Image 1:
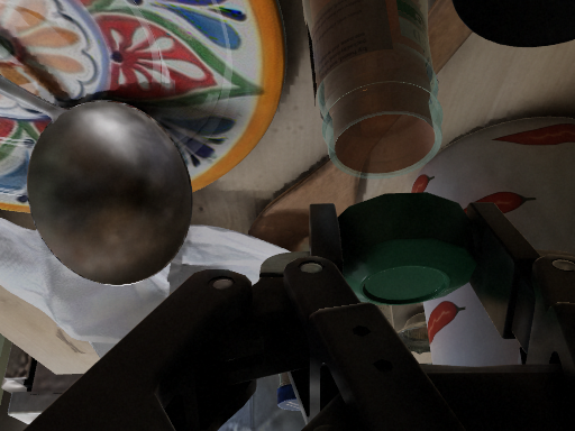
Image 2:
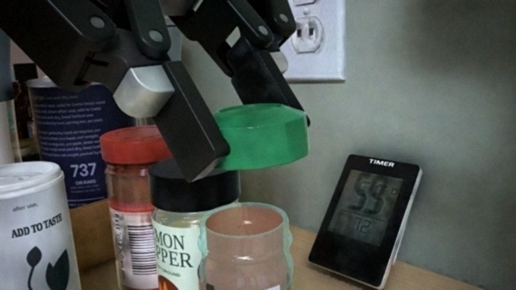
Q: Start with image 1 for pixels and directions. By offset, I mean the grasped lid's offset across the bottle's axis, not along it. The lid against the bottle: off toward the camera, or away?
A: away
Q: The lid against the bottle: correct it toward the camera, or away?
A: toward the camera
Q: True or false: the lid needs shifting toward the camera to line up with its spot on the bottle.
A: True
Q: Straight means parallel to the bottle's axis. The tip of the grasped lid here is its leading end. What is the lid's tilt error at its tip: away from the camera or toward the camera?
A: The tip is off by 3° away from the camera.
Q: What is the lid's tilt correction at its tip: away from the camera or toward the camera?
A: The tip needs 3° toward the camera.
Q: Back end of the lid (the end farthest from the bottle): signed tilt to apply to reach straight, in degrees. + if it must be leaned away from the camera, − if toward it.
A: 3°
